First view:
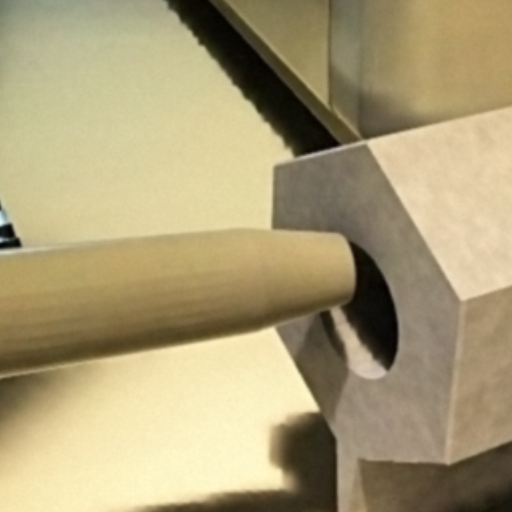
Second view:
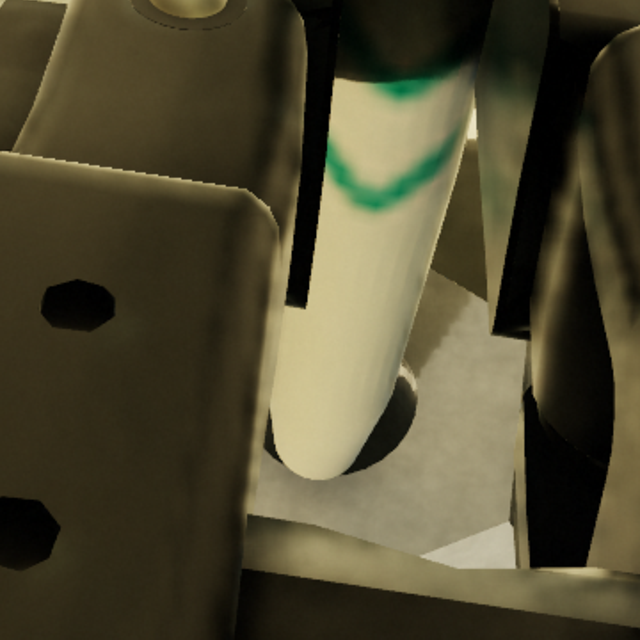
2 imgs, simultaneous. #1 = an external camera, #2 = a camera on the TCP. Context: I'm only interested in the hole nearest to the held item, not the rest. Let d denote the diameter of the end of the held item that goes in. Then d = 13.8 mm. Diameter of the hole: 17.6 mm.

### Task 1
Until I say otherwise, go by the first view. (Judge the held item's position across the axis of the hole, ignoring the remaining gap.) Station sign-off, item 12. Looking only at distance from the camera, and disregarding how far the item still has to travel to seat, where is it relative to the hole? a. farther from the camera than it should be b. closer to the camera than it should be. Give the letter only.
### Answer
b
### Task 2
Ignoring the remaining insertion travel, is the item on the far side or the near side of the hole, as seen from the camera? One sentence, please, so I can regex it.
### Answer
It is on the near side.
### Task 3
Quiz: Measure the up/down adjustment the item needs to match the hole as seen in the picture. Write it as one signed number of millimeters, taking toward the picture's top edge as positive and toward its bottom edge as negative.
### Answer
-5 mm
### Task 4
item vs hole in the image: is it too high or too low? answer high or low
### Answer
high
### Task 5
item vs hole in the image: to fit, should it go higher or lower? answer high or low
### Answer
low
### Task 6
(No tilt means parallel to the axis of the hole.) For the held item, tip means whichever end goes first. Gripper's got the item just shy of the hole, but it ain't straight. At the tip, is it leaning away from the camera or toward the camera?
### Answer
Toward
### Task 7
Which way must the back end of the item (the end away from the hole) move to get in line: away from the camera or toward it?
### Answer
Toward it
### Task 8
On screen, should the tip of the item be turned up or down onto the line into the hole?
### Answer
up
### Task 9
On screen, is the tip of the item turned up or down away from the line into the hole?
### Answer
down
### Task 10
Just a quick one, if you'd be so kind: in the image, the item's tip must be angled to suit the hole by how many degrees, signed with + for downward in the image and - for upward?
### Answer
-8.0°
